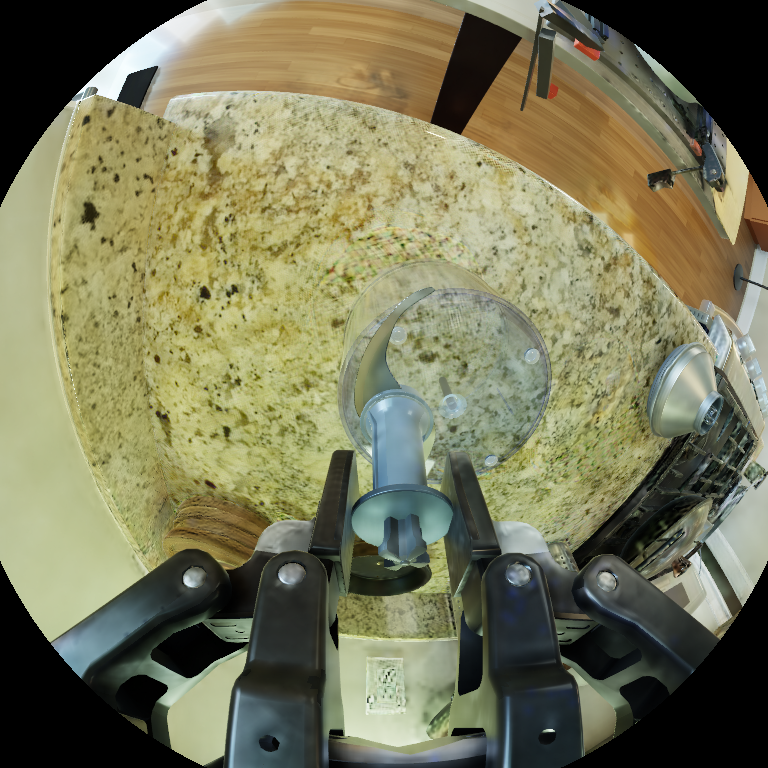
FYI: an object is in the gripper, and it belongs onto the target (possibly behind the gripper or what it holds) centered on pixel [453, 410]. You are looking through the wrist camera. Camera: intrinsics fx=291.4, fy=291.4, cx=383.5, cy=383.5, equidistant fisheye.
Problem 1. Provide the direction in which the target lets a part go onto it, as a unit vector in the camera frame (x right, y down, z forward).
[-0.02, -0.46, 0.89]
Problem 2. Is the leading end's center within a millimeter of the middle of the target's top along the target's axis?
no
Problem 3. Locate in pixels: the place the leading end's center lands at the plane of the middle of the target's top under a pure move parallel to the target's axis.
[394, 389]
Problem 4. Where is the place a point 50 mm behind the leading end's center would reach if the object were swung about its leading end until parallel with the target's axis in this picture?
[405, 507]
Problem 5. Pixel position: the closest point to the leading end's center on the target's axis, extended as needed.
[462, 433]
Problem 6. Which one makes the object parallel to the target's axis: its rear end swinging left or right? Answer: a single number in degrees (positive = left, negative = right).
-0.7
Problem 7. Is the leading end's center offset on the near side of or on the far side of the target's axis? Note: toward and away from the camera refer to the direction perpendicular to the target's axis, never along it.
near side
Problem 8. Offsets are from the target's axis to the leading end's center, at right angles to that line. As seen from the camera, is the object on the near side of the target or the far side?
near
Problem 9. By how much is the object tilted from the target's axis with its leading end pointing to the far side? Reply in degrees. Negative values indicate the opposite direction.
1.9
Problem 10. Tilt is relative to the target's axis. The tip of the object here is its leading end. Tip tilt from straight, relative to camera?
1.9° away from the camera.
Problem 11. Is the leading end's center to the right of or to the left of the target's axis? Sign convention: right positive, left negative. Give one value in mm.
-25.4
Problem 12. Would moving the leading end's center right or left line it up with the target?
right
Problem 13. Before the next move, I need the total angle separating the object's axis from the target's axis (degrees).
2.0°
